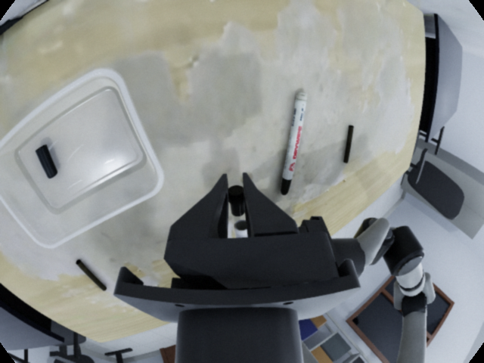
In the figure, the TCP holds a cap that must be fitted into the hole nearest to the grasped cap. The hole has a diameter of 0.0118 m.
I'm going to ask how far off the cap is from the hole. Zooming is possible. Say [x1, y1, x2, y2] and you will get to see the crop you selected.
[200, 160, 300, 260]
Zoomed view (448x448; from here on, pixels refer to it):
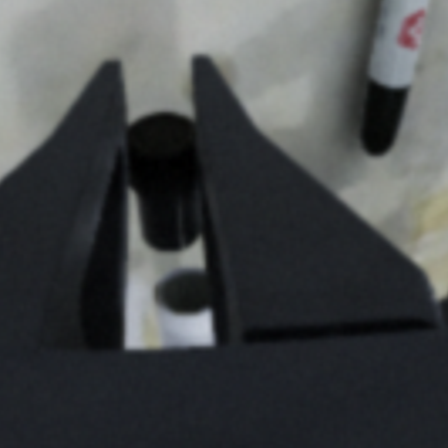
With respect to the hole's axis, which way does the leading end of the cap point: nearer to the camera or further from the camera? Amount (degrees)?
3° further
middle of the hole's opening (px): [188, 290]
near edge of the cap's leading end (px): [173, 253]
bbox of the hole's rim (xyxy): [158, 269, 218, 312]
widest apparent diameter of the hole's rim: 60 px
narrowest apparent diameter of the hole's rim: 42 px
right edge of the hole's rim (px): [218, 287]
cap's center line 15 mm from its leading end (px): [165, 171]
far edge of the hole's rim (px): [186, 269]
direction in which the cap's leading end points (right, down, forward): [0.06, 0.80, 0.59]
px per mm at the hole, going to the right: 5.0
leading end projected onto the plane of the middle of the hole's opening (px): [178, 292]
